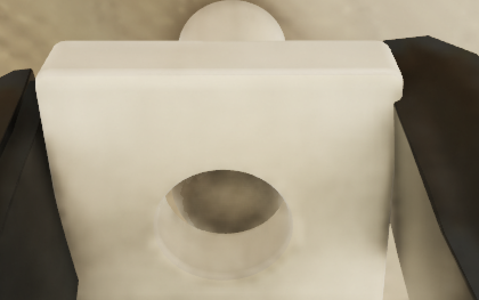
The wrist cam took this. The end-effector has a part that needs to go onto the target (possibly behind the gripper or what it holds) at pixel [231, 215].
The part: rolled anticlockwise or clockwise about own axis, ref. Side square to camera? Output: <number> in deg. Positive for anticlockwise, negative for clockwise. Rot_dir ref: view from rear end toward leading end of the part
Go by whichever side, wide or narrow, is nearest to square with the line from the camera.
+3.2

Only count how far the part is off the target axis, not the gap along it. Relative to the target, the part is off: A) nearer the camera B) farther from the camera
A

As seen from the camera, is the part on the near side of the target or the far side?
near

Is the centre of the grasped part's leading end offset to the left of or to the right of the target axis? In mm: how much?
left, 1 mm

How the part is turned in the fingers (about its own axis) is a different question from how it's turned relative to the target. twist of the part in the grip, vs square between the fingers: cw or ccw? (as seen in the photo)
cw

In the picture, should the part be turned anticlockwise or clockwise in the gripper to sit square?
anticlockwise
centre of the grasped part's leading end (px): x=228, y=182
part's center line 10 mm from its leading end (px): x=226, y=227
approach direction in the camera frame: [-0.06, -0.45, 0.89]
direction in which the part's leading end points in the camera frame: [-0.05, -0.45, 0.89]
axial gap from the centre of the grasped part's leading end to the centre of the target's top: 4 mm
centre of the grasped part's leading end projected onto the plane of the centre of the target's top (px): x=228, y=165
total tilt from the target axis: 0.6°
